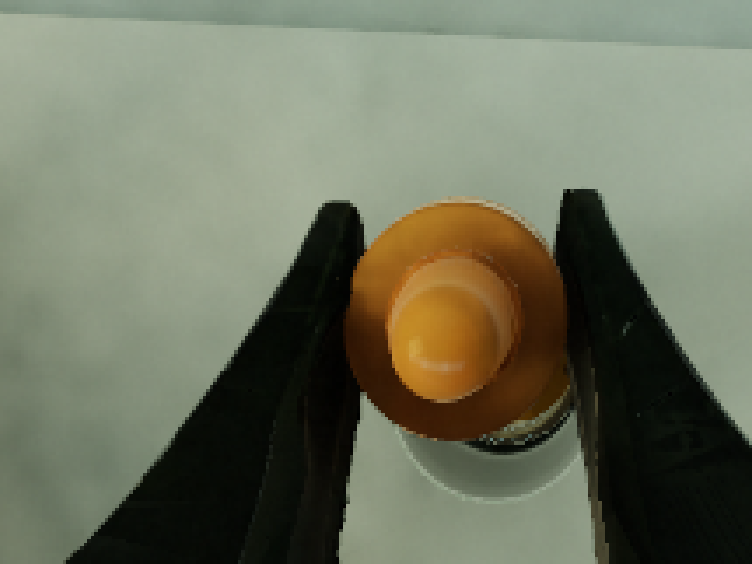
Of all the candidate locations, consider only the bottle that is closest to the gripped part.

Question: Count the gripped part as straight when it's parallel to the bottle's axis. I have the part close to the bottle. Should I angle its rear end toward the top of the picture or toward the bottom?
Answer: Top

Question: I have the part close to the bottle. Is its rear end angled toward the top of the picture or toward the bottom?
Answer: Bottom

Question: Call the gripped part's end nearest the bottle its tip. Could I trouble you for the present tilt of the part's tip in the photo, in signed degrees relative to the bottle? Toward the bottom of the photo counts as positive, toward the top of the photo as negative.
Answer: -14°

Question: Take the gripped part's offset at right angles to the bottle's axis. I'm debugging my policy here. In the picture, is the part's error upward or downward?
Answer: Upward

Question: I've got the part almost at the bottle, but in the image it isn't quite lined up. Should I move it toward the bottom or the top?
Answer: bottom

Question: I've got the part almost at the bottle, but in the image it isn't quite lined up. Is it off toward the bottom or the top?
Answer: top

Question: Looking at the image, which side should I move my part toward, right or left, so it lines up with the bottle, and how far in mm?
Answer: Right, 10.0 mm

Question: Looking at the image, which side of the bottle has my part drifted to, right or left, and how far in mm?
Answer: Left, 10.0 mm

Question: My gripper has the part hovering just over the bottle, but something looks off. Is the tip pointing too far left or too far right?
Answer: Too far right.
